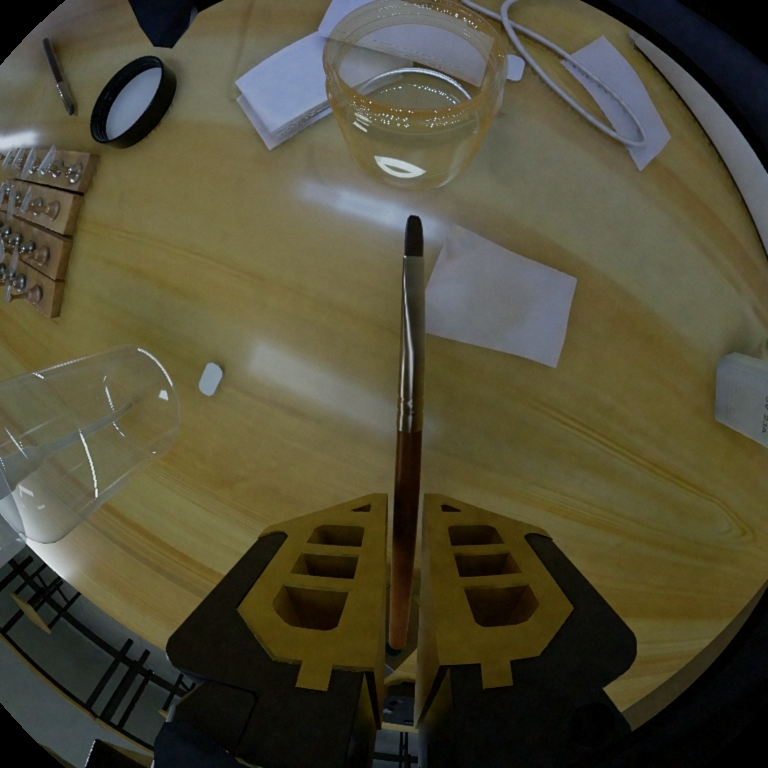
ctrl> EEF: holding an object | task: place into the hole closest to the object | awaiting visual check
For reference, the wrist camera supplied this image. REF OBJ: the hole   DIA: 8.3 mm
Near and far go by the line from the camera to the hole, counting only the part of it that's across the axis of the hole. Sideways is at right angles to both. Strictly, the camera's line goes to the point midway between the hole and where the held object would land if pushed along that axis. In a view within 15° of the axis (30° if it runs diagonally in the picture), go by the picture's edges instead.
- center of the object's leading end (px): (397, 644)
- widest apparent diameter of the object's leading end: 16 px
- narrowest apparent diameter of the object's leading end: 13 px
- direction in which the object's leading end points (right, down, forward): [0.00, 0.94, 0.35]
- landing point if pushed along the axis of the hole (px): (392, 648)
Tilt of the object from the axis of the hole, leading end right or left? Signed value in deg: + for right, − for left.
+17
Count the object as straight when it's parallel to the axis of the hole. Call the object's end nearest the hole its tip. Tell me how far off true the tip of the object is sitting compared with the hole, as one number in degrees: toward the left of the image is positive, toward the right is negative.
-17°
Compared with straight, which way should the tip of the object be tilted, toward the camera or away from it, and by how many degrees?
Toward the camera, 19°
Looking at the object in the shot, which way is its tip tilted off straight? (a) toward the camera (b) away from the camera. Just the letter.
b
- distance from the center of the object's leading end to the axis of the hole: 0 mm
